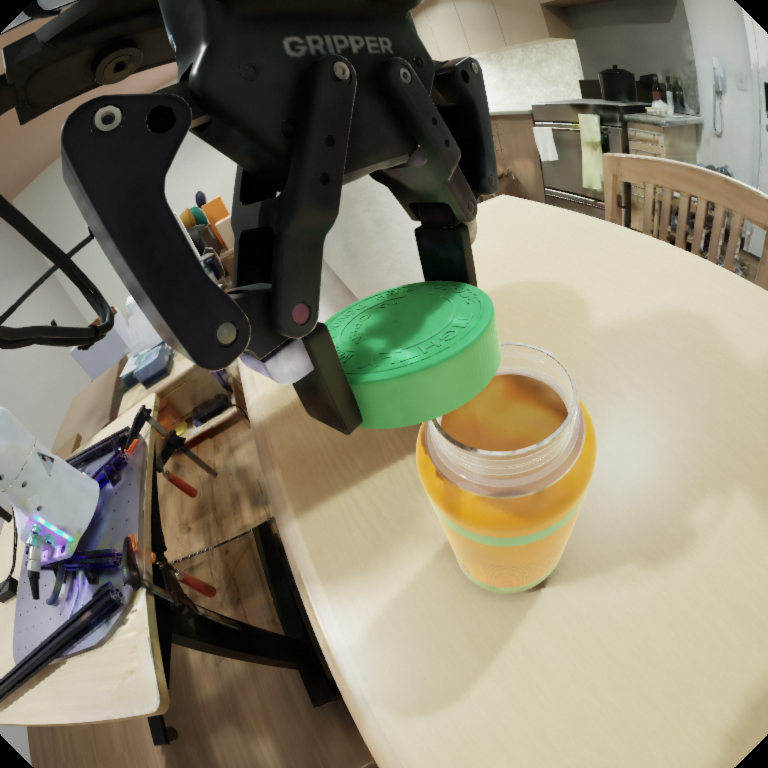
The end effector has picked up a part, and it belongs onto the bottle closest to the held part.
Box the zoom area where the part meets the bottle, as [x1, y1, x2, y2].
[180, 180, 600, 600]
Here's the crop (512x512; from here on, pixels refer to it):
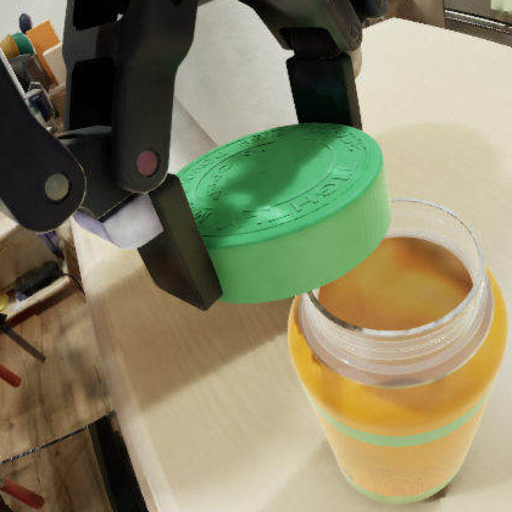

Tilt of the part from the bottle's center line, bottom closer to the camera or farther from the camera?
Closer

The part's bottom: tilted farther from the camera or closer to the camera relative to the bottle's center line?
Closer

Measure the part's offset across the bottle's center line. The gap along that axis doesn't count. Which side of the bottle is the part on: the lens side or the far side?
the far side
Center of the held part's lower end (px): (277, 222)
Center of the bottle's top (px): (393, 257)
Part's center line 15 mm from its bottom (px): (264, 180)
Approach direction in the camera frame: [0.30, 0.69, 0.66]
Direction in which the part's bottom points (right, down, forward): [0.29, 0.78, 0.55]
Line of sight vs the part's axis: 59 deg
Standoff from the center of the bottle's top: 21 mm
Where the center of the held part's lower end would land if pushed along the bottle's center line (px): (293, 267)
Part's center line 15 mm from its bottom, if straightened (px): (264, 184)
